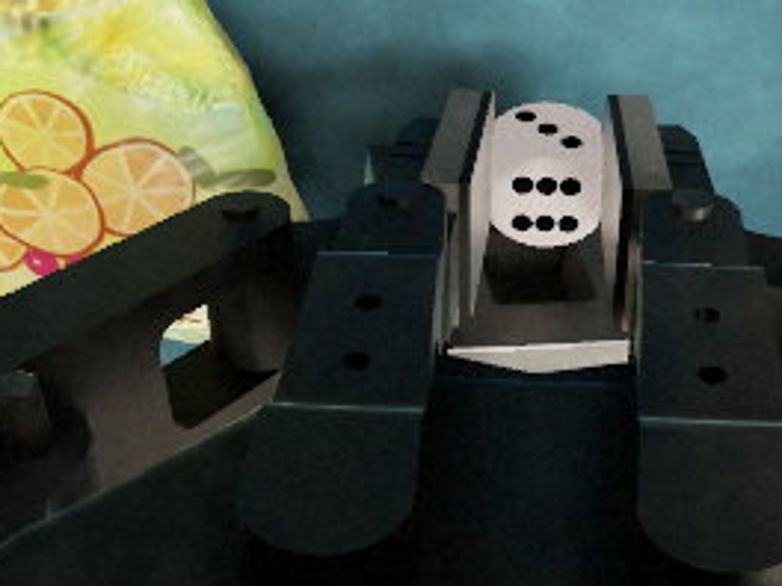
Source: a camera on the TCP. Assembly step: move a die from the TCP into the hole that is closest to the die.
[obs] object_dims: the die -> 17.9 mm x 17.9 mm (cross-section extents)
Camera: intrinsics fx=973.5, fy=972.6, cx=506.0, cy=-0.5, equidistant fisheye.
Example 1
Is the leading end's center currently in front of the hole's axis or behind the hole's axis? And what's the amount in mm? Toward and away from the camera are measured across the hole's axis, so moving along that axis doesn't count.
2.3 mm behind
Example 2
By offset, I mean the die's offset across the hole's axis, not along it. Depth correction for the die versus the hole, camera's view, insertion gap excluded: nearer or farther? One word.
nearer
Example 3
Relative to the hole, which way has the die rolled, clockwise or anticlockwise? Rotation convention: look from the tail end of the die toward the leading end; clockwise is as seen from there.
clockwise
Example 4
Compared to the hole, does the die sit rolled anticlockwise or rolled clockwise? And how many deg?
14° clockwise
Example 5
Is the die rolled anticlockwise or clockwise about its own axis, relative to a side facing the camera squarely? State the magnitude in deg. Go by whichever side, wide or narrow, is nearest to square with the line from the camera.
1° anticlockwise
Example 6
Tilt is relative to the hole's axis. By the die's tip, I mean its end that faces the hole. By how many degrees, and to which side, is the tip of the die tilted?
8° to the right
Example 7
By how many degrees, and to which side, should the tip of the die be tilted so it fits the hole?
8° to the left
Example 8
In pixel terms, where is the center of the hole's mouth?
(534, 266)
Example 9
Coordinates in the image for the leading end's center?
(544, 215)
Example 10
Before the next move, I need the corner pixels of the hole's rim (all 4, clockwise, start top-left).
(473, 233), (571, 232), (599, 300), (493, 305)
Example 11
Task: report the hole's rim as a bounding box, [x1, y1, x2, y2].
[473, 232, 599, 305]
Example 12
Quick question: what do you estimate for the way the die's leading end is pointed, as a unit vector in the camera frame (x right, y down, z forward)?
[-0.01, 0.91, 0.42]
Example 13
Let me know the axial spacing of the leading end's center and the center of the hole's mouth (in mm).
9.8
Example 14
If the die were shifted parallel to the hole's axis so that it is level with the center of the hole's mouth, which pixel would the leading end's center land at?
(534, 258)
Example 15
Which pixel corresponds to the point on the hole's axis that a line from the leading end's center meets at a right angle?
(544, 224)
